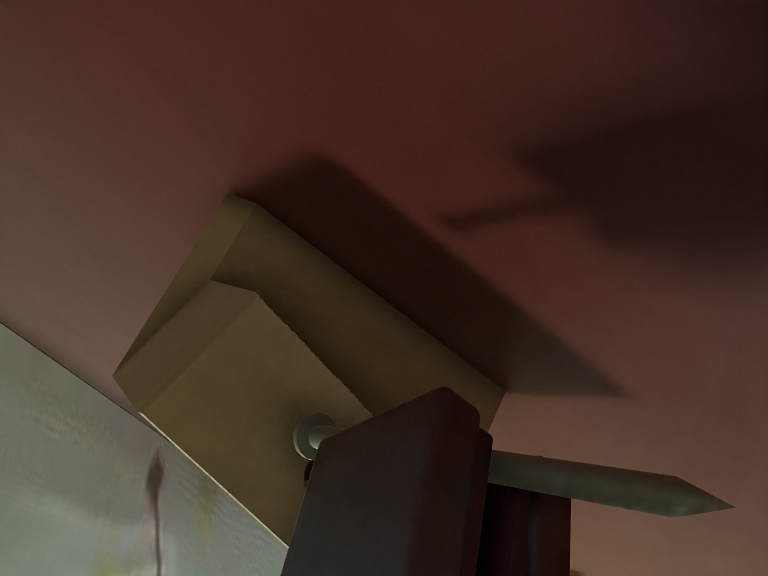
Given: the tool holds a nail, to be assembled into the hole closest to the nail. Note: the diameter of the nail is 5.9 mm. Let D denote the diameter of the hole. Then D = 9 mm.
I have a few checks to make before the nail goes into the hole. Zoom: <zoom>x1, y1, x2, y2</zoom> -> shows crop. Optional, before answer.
<zoom>160, 270, 440, 550</zoom>
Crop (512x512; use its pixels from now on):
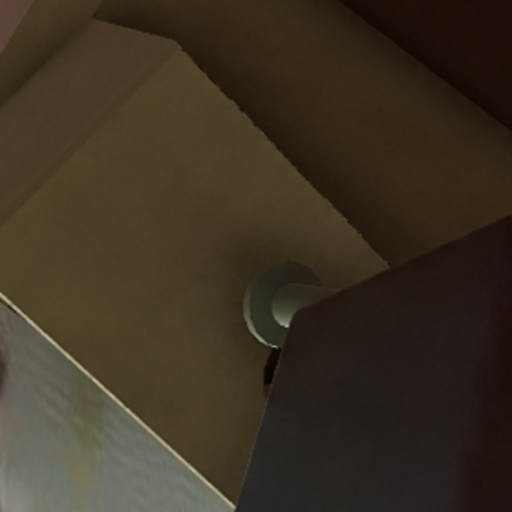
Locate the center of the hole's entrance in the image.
[321, 375]
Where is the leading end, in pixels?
[281, 303]
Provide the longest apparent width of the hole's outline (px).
125 px
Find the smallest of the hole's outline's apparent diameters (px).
109 px
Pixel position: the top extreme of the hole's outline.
[321, 314]
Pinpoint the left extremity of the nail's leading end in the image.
[243, 308]
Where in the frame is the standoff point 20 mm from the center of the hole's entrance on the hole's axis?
[436, 461]
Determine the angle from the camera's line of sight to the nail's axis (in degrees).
29 degrees
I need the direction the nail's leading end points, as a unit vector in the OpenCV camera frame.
[-0.54, 0.07, 0.84]
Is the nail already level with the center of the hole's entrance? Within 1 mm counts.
no
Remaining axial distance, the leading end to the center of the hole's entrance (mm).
5.0 mm
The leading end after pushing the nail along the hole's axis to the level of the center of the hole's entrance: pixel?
[258, 287]
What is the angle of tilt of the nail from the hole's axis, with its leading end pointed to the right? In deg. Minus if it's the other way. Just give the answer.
-9
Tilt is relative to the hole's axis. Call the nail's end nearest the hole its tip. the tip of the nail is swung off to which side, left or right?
left
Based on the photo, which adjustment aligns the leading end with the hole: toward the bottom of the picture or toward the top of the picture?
down
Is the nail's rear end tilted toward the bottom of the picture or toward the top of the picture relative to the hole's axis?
up
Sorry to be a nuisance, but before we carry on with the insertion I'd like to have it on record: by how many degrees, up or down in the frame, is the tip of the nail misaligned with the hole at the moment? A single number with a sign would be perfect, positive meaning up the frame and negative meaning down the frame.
-7°
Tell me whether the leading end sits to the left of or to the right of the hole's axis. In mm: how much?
left, 4.8 mm
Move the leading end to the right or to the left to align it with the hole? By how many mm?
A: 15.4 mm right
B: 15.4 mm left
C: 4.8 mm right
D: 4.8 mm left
C
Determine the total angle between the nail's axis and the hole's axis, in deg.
12 degrees
